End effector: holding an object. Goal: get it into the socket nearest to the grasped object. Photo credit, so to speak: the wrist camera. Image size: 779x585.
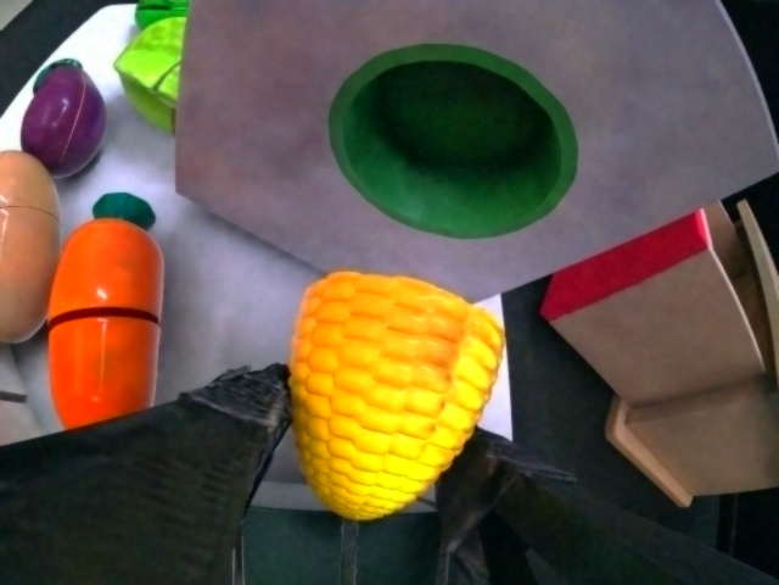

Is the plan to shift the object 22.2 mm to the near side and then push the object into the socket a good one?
Yes. It's already straight, so go ahead.
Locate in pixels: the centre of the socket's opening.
x=448, y=158
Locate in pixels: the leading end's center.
x=402, y=326
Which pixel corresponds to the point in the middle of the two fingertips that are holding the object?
x=368, y=403
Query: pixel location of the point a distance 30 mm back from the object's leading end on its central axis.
x=361, y=475
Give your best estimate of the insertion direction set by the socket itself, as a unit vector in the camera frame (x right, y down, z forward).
[0.26, -0.85, 0.45]
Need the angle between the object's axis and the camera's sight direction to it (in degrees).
67.3 degrees
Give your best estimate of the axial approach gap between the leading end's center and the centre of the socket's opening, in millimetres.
25.9 mm
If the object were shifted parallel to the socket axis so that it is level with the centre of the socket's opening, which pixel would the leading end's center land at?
x=429, y=228
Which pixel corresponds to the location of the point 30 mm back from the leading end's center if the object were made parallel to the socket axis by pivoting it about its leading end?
x=360, y=474
